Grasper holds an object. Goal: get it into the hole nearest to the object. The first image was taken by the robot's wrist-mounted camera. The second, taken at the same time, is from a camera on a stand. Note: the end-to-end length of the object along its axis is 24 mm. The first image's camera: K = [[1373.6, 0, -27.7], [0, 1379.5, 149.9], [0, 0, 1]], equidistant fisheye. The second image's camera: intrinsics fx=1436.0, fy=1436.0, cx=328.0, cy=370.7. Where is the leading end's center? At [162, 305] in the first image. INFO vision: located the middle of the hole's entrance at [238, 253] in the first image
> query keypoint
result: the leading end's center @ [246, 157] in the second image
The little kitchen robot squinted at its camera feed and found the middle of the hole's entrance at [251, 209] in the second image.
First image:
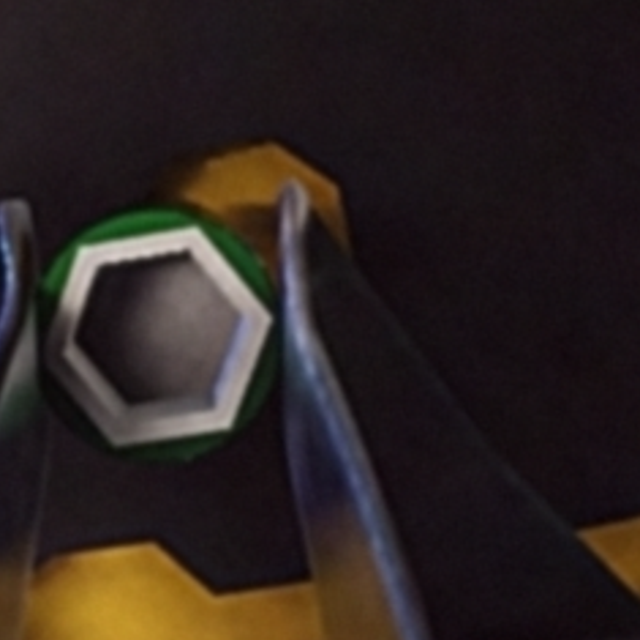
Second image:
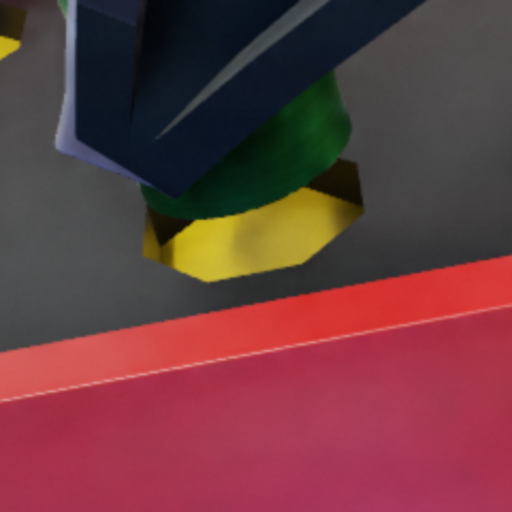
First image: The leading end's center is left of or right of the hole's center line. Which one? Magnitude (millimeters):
Left, 7.6 mm

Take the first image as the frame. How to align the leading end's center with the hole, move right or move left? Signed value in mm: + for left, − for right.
-7.6

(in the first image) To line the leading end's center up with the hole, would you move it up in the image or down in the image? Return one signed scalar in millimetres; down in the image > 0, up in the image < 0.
-3.5

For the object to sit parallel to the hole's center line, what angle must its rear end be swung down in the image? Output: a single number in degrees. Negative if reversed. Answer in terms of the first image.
6

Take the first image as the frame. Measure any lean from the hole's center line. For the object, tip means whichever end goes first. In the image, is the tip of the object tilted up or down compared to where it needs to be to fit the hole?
down
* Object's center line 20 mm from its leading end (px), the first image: [157, 331]
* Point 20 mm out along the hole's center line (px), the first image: [238, 293]
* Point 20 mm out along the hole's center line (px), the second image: [208, 45]
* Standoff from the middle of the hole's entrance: 11.3 mm
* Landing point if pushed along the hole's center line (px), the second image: [270, 248]
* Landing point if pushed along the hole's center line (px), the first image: [168, 282]
